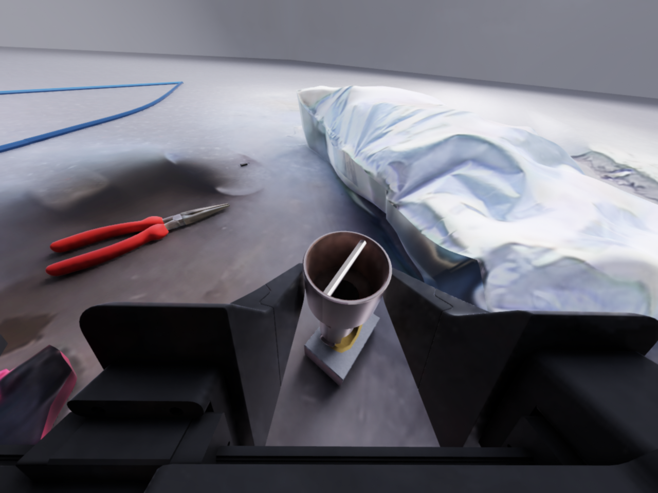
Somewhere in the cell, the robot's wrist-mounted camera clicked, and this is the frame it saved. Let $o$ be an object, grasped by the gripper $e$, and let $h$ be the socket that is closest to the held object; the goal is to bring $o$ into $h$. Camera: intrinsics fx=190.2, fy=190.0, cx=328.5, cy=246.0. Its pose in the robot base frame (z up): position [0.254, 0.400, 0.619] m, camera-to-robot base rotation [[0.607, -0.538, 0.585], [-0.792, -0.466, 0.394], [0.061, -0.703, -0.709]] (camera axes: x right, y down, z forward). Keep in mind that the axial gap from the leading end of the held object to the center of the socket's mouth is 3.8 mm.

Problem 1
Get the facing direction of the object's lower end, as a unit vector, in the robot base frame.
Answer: [0.08, 0.02, -1.00]
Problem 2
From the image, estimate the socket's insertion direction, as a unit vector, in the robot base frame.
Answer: [0.00, 0.00, -1.00]
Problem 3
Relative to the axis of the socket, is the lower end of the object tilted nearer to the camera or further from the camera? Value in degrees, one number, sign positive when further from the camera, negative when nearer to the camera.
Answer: 5
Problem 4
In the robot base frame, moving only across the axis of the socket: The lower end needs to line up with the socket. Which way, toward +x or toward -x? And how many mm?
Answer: 5.4 mm +x
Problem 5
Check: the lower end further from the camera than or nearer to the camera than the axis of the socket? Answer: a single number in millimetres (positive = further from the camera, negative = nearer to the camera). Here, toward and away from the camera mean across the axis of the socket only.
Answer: -3.0
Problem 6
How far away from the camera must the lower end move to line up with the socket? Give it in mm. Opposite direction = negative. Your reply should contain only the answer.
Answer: 3.0
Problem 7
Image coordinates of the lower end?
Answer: [336, 326]
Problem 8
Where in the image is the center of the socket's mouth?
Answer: [344, 327]
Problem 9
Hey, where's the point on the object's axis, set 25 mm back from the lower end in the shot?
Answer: [337, 315]
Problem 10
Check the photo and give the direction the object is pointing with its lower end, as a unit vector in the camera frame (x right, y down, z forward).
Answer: [-0.03, 0.65, 0.76]
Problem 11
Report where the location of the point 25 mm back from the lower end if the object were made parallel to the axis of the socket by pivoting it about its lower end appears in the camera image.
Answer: [338, 313]
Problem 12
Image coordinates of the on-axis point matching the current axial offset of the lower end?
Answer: [344, 325]
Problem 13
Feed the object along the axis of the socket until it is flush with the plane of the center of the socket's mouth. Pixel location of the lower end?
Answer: [335, 327]
